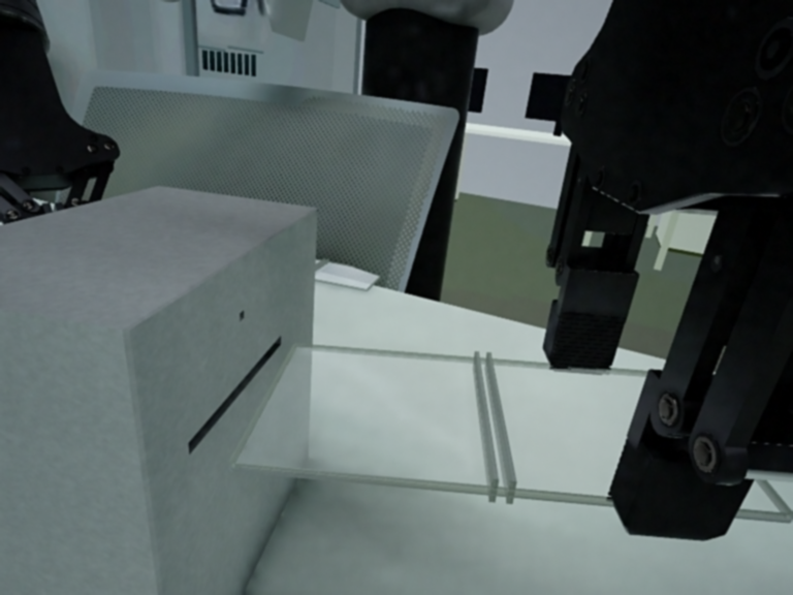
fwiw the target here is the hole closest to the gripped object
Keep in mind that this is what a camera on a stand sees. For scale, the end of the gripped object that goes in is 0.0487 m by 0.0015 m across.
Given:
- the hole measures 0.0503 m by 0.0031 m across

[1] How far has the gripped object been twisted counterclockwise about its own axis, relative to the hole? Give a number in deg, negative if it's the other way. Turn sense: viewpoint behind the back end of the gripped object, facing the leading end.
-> 2

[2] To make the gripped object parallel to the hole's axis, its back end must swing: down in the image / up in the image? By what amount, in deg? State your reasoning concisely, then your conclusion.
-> Leading end at [266, 395]
50 mm back along its center line: [471, 412]
If it were straight, that would be at [470, 432]
The difference has a component of 20.0 px up in the image
At about 4.34 px/mm, that's 20.0 / 4.34 = 4.6 mm
Its back end leans asin(4.6 / 50) = 5° that way, so its leading end points down in the image
=> down, 5°

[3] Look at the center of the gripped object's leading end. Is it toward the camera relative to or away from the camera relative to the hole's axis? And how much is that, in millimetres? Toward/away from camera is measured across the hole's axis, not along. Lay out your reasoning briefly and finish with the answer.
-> Leading end at [266, 395], hole at [243, 384]
Gap along the axis ≈ 7.7 mm
Pushed straight in, it lands at [237, 389]
Its miss has a component of 5.0 px toward the camera
Scale that way ≈ 1.55 px/mm
Offset = 5.0 / 1.55 = 3.2 mm
=> toward, 3.2 mm

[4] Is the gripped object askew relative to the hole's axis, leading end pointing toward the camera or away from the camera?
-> toward

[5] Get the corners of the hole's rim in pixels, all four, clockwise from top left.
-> [281, 335], [281, 344], [189, 455], [188, 443]

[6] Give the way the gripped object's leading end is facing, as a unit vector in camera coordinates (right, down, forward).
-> [-1.00, -0.07, 0.05]

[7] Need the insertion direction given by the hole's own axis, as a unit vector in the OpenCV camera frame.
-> [-0.98, -0.15, 0.11]
